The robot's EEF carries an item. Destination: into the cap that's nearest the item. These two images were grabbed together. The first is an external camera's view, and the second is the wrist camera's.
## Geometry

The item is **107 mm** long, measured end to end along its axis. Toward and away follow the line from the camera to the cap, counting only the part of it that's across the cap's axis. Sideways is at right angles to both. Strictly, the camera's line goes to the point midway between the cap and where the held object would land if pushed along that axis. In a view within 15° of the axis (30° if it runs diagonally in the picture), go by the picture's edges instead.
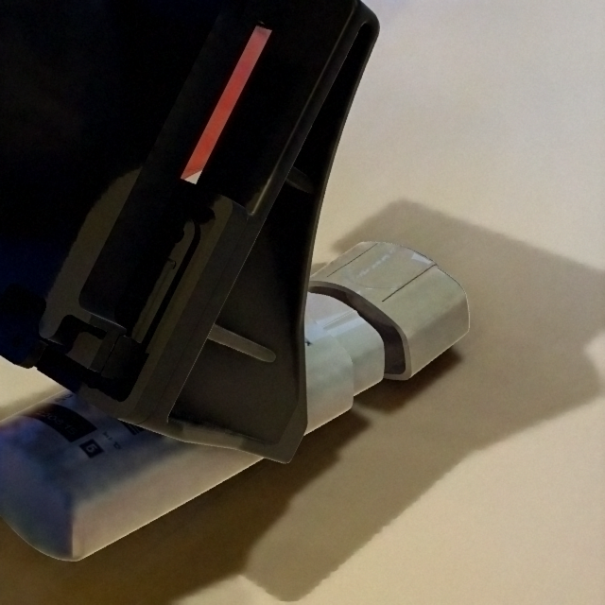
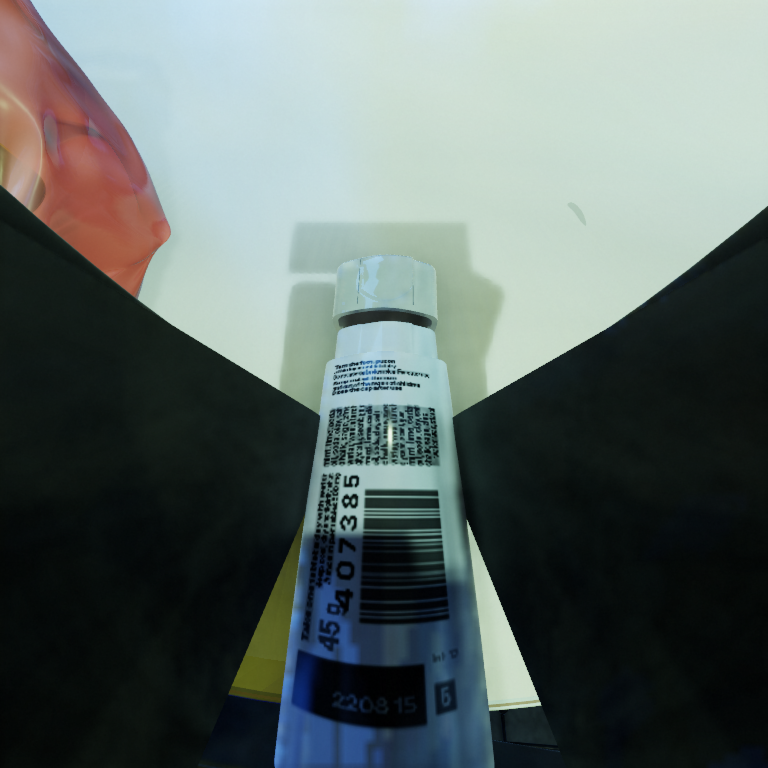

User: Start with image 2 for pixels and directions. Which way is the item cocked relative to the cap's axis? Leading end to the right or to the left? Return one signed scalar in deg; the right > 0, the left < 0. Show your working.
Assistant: Leading end at (386, 341)
50 mm back along its center line: (386, 466)
If it were straight, that would be at (383, 467)
The difference has a component of 2.3 px to the right
At about 2.91 px/mm, that's 2.3 / 2.91 = 0.8 mm
Its rear end leans asin(0.8 / 50) = 1° that way, so its leading end points to the left
Answer: -1

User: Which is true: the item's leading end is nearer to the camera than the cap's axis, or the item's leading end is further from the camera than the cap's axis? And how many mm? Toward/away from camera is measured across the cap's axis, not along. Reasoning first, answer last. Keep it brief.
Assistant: Image 2: leading end at (386, 341), cap at (385, 327)
Image 1: leading end at (333, 336), cap at (353, 329)
Let g be the gap along the axis, d the offset away from image 2's camera, and s the offset to the right in image 2
s ≈ 0.7 mm
In image 2 it looks 5.8 mm out along the axis: 0.87 g + 0.5 d = 5.8
In image 1 it looks -2.0 mm across the axis (down is positive): 0.71 d + 0.71 s = -2.0
Solving: g = 8.7 mm, d = -3.5 mm
Answer: 3.5 mm nearer

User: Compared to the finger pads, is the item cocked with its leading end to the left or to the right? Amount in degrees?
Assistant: 0°

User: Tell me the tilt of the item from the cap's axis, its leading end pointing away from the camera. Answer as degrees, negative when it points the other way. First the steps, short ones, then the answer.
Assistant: If it were straight, the item would be seen about 63° from end-on
It's seen about 53° from end-on
Its rear end leans 63 - 53 = 10° nearer to the camera, so its leading end points further from the camera
Answer: 10
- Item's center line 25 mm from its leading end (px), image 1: (270, 368)
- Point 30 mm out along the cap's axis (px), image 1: (280, 383)
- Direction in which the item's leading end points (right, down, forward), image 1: [0.71, -0.34, 0.62]
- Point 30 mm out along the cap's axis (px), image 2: (383, 392)
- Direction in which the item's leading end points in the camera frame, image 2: [0.01, -0.89, 0.45]
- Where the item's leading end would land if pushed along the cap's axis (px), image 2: (386, 323)
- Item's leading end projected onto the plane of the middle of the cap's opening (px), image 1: (353, 320)

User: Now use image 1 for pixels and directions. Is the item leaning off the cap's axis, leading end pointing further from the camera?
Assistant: Yes

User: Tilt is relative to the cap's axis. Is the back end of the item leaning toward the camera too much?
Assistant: Yes
